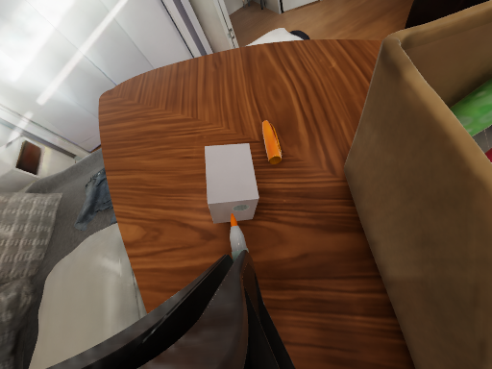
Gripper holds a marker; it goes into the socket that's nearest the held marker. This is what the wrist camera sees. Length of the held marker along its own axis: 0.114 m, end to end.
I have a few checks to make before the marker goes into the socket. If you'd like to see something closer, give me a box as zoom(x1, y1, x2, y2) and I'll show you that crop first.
zoom(170, 170, 270, 270)
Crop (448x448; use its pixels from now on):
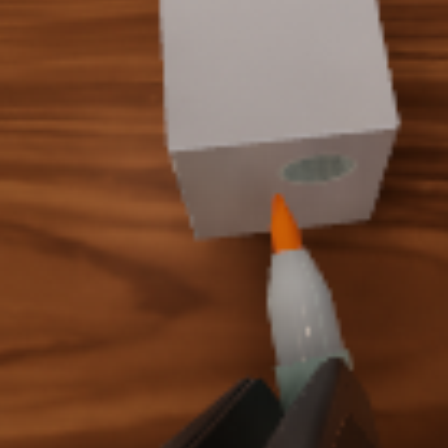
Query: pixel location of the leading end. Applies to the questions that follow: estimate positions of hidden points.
(276, 192)
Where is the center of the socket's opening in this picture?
(317, 169)
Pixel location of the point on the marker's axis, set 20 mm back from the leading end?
(302, 320)
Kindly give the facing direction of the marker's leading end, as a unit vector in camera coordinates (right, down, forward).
[-0.22, -0.95, 0.22]
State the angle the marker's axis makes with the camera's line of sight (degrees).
85°
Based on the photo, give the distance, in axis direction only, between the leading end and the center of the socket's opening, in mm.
4.6 mm
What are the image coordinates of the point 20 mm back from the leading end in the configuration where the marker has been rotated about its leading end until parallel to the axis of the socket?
(290, 319)
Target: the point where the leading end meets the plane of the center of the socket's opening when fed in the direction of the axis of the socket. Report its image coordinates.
(273, 166)
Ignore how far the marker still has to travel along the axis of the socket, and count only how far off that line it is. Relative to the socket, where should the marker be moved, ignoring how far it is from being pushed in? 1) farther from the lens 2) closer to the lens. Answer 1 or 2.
1
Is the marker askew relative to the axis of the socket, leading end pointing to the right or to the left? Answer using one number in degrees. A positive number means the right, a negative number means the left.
-5
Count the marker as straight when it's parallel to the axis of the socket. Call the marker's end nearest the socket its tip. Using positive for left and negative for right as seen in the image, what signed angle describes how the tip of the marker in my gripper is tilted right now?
5°
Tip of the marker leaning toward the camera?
Yes
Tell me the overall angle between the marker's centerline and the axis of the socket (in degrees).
15°
